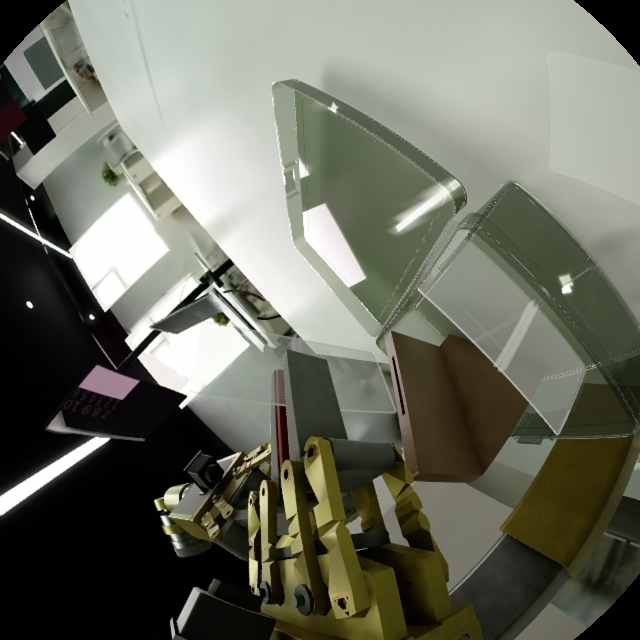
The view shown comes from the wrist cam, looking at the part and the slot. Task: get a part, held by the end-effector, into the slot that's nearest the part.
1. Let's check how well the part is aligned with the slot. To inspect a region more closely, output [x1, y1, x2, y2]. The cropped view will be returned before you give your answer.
[150, 180, 460, 490]
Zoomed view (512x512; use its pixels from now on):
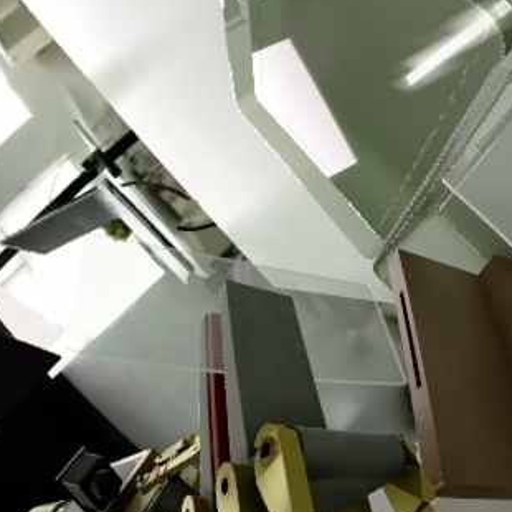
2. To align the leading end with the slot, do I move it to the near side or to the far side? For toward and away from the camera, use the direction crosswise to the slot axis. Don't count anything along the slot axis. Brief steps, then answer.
Leading end at [386, 331], slot at [409, 335]
Gap along the axis ≈ 8.8 mm
Pushed straight in, it lands at [406, 336]
Its miss has a component of 2.6 px to the far side
Scale that way ≈ 1.2 px/mm
Offset = 2.6 / 1.2 = 2.2 mm
=> near side
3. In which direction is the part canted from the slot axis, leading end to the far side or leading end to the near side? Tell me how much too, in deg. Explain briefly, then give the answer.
If it were straight, the part would be seen about 65° from end-on
It's seen about 54° from end-on
Its tail end leans 65 - 54 = 11° to the near side, so its leading end points to the far side
=> far side, 11°
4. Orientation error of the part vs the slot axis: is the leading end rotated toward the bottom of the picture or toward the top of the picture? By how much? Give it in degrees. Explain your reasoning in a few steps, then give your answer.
Leading end at [386, 331]
50 mm back along its center line: [263, 315]
If it were straight, that would be at [260, 296]
The difference has a component of 17.2 px toward the bottom of the picture
At about 2.93 px/mm, that's 17.2 / 2.93 = 5.9 mm
Its tail end leans asin(5.9 / 50) = 7° that way, so its leading end points toward the top of the picture
=> up, 7°
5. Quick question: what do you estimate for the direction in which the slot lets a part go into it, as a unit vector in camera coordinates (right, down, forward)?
[0.94, 0.30, 0.16]
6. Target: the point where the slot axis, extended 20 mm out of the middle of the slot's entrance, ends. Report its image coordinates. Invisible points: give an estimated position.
[363, 323]
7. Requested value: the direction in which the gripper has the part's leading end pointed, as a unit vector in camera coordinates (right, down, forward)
[0.91, 0.20, 0.36]
